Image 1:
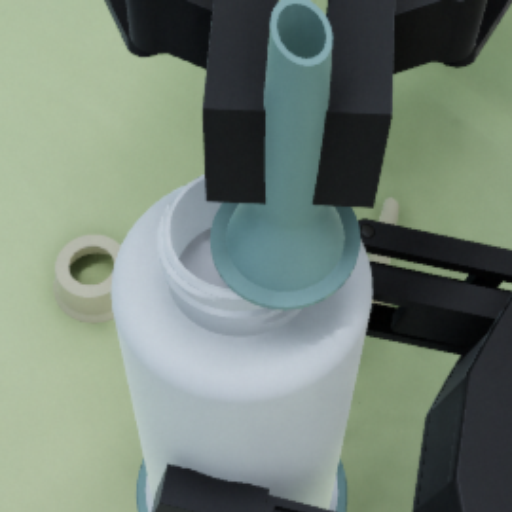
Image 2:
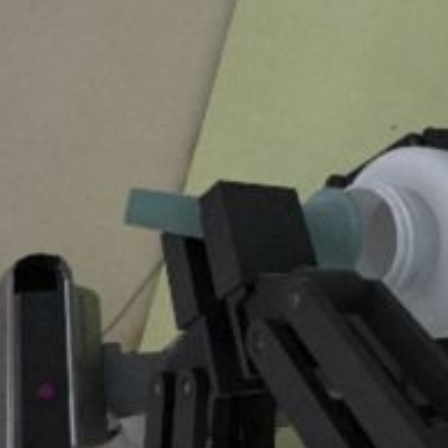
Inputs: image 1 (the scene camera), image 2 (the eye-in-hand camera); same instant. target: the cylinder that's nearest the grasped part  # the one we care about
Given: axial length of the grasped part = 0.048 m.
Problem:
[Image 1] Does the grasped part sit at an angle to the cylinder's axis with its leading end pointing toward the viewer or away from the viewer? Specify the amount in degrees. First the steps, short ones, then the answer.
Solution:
Leading end at (284,241)
30 mm back along its center line: (294,122)
If it were straight, that would be at (292,102)
The difference has a component of 19.0 px toward the viewer
At about 6.78 px/mm, that's 19.0 / 6.78 = 2.8 mm
Its tail end leans asin(2.8 / 30) = 5° that way, so its leading end points away from the viewer
Final answer: away, 5 deg
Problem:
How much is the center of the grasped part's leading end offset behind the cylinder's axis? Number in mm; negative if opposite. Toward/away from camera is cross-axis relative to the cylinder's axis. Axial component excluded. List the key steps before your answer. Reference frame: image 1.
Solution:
Image 1: leading end at (284,241), cylinder at (240,227)
Image 2: leading end at (327,237), cylinder at (358,238)
Let g be the gap along the axis, d the offset away from image 1's camera, and s the offset to the right in image 1
s ≈ 6.5 mm
In image 1 it looks -2.2 mm out along the axis: 0.56 g + 0.83 d - 0.03 s = -2.2
In image 2 it looks 6.5 mm out along the axis: 0.69 g - 0.37 d + 0.62 s = 6.5
Solving: g = 1.7 mm, d = -3.5 mm
Final answer: -3.5
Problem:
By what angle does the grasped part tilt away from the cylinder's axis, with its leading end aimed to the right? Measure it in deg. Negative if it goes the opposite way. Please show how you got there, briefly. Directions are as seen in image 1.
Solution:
Leading end at (284,241)
30 mm back along its center line: (294,122)
If it were straight, that would be at (292,102)
The difference has a component of 2.5 px to the right
At about 8.42 px/mm, that's 2.5 / 8.42 = 0.3 mm
Its tail end leans asin(0.3 / 30) = 1° that way, so its leading end points to the left
Final answer: -1
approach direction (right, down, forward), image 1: [0.07, 0.37, 0.93]
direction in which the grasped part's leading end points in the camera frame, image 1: [0.06, 0.29, 0.96]
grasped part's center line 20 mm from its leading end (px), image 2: (251,225)
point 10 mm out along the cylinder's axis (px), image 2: (323,236)
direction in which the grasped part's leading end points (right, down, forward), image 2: [0.79, 0.22, 0.58]
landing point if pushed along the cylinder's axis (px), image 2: (333,238)
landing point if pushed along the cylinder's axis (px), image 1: (284,247)
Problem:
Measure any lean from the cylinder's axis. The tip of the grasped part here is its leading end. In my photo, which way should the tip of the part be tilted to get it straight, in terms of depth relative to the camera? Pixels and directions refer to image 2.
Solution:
Away from the camera
